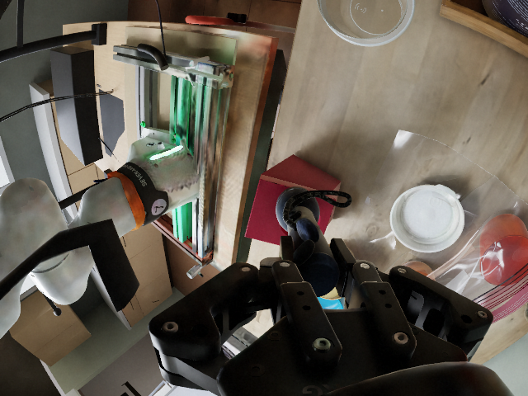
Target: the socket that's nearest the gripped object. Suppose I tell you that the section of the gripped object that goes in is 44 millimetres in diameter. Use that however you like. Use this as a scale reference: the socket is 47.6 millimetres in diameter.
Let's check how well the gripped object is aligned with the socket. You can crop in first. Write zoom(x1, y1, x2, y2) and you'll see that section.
zoom(240, 120, 410, 290)
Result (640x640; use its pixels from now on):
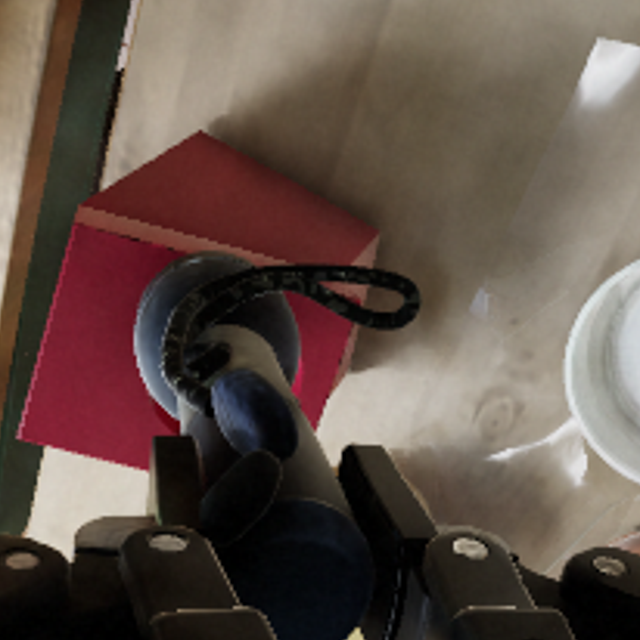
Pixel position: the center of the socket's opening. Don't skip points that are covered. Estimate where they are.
(224, 375)
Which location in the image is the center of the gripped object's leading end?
(211, 323)
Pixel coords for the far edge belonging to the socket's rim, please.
(245, 445)
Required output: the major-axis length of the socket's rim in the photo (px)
157
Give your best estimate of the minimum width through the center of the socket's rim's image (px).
148
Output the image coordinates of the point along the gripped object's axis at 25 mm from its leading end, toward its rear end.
(219, 348)
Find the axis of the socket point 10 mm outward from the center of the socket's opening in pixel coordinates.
(227, 386)
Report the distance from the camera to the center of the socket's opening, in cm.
30.1 cm
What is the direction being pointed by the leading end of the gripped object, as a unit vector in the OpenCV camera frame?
[0.03, -0.23, 0.97]
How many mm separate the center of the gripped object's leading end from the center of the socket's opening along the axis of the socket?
Can't tell exactly from this far: probably 0 to 29 mm. A closer look would settle it.
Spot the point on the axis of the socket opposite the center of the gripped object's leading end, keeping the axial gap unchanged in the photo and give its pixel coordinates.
(228, 388)
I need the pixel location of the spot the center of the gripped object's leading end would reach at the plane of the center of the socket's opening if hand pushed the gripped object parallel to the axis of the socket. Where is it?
(207, 312)
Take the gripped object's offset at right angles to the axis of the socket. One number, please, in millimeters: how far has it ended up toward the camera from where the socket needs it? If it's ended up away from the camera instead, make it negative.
+21 mm
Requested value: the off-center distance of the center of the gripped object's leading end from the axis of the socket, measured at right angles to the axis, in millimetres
21
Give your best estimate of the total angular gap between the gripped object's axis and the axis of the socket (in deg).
0.5
